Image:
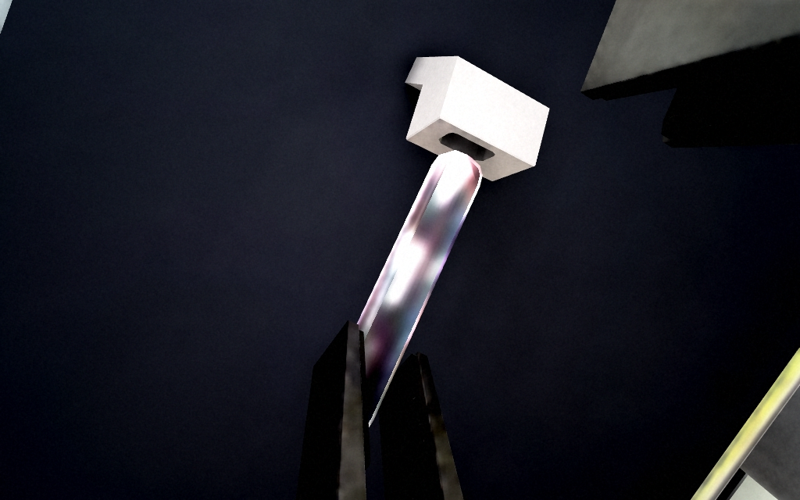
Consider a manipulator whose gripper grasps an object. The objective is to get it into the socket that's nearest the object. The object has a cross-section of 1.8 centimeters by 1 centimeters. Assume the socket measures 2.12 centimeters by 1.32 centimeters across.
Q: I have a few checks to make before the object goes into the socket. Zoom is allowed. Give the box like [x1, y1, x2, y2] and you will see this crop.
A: [230, 70, 570, 410]
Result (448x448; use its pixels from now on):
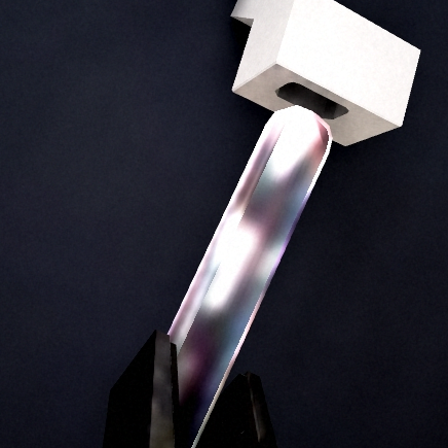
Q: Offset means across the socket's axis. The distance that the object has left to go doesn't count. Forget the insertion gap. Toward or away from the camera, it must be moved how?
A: Away from the camera
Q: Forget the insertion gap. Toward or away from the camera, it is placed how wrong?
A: Too much toward the camera
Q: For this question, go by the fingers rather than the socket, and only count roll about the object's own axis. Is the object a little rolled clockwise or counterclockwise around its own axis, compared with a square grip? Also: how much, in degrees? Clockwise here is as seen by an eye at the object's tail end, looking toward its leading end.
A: 0.3° clockwise
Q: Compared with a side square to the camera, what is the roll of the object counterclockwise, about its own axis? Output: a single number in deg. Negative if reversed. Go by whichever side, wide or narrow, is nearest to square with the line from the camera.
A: -22.9
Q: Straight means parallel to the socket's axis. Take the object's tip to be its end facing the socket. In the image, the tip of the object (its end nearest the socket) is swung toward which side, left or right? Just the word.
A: right
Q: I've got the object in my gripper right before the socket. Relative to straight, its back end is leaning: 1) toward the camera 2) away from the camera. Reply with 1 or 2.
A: 2
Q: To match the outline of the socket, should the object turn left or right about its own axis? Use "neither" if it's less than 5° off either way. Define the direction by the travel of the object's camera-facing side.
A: neither
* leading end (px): x=309, y=113
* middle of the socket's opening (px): x=311, y=101
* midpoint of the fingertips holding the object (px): x=185, y=386
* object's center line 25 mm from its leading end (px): x=271, y=194
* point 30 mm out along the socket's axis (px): x=284, y=195
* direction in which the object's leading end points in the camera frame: [0.42, -0.90, 0.14]
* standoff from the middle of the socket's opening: 9.8 mm
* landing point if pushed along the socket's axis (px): x=318, y=82
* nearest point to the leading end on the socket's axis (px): x=302, y=131
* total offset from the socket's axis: 13.4 mm
